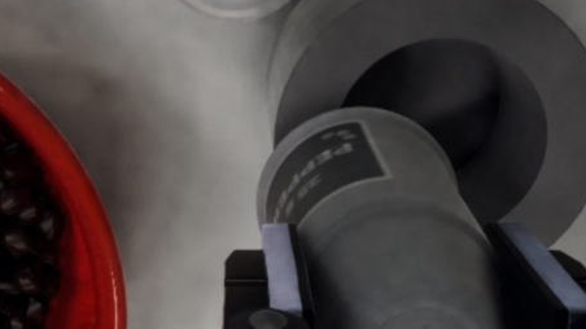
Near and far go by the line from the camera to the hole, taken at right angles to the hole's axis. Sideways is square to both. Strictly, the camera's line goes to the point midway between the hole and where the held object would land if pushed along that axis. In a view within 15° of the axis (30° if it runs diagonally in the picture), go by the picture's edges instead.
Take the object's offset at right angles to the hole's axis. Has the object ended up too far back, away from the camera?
Yes

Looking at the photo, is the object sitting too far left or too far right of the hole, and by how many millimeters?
Too far left, 24 mm

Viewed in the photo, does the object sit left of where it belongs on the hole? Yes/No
Yes

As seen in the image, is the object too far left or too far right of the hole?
Too far left
